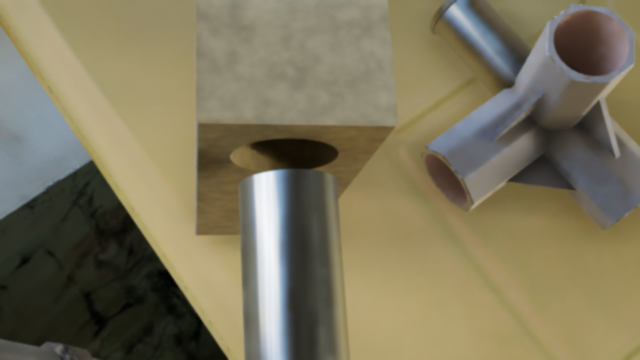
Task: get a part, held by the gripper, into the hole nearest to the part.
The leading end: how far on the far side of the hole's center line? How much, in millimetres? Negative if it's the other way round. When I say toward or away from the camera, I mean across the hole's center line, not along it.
-4
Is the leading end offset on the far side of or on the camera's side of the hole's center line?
Camera's side
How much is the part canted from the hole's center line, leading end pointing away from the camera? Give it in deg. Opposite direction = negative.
0
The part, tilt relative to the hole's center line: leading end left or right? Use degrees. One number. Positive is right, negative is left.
-1
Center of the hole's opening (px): (284,156)
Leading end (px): (287,182)
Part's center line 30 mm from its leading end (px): (295,320)
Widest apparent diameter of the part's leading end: 98 px
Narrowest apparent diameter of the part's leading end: 27 px
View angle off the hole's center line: 72°
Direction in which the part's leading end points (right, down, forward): [-0.07, -0.96, 0.27]
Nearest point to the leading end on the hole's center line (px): (285,186)
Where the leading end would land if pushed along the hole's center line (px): (286,151)
